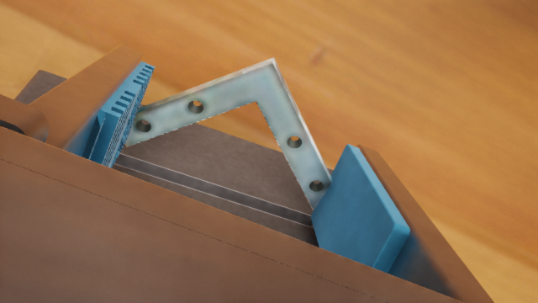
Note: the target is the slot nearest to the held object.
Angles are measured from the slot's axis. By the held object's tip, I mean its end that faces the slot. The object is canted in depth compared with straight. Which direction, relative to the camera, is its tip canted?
Away from the camera
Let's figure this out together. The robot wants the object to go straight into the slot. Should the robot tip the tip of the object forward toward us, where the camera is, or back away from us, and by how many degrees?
Forward toward us, 5 degrees.
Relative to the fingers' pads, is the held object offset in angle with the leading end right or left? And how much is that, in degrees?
right, 3 deg
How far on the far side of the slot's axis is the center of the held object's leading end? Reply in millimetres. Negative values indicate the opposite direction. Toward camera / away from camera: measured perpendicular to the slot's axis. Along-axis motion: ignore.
0
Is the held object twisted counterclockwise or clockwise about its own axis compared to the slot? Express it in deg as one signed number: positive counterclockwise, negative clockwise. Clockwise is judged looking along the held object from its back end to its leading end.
-1
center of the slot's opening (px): (218, 191)
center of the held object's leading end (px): (222, 177)
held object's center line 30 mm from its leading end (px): (265, 78)
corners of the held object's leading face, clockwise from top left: (124, 141), (317, 207), (317, 212), (121, 146)
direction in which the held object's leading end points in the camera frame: [-0.35, 0.74, 0.57]
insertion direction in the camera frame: [-0.36, 0.79, 0.50]
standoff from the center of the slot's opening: 4 mm
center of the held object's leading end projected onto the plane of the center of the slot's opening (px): (217, 190)
